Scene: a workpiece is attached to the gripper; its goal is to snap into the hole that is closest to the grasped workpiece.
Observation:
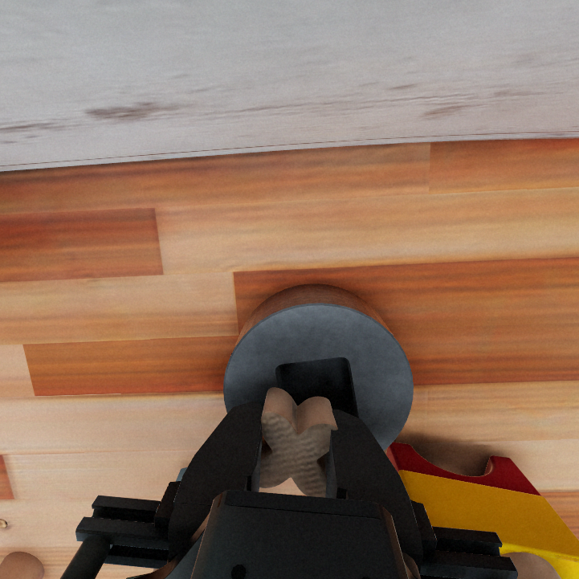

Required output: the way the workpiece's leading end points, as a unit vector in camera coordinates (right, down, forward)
[0.03, -0.03, 1.00]
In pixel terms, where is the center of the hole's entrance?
[317, 394]
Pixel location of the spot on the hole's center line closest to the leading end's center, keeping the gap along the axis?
[317, 399]
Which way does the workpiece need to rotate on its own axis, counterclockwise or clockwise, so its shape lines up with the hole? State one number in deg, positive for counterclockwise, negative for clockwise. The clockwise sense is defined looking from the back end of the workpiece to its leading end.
19
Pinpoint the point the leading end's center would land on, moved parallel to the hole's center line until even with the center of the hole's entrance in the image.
[294, 419]
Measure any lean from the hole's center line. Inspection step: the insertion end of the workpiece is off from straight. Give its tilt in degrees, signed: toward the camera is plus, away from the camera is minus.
-12°
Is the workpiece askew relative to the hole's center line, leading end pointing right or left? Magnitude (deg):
1 degree left
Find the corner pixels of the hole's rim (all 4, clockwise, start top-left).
[273, 365], [349, 354], [359, 423], [287, 432]
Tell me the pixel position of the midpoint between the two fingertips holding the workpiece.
[295, 432]
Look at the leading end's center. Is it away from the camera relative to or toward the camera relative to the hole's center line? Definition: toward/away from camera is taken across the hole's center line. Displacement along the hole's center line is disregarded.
away
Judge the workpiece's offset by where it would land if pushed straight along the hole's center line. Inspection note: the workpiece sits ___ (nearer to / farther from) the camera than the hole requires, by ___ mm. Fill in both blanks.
Farther from, 10 mm
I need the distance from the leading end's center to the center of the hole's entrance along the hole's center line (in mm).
3
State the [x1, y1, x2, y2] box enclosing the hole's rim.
[273, 354, 359, 432]
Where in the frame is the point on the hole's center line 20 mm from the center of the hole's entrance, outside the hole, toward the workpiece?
[320, 426]
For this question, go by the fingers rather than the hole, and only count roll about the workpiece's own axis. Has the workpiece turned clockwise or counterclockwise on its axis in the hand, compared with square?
clockwise
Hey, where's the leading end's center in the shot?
[294, 424]
